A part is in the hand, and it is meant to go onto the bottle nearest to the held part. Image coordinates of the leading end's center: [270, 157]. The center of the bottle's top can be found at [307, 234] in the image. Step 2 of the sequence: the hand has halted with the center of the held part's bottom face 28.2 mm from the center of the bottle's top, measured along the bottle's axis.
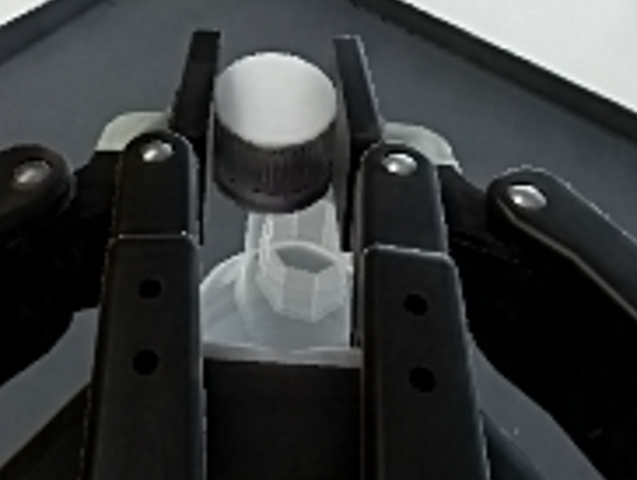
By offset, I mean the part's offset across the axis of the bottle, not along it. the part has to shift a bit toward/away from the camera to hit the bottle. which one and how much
away, 7.5 mm

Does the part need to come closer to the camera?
No.

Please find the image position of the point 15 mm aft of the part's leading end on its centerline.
[274, 100]

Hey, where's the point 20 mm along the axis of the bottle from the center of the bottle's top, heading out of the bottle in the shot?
[315, 166]

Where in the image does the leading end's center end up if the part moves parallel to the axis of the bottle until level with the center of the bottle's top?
[261, 258]

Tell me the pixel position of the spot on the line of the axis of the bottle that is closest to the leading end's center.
[318, 137]
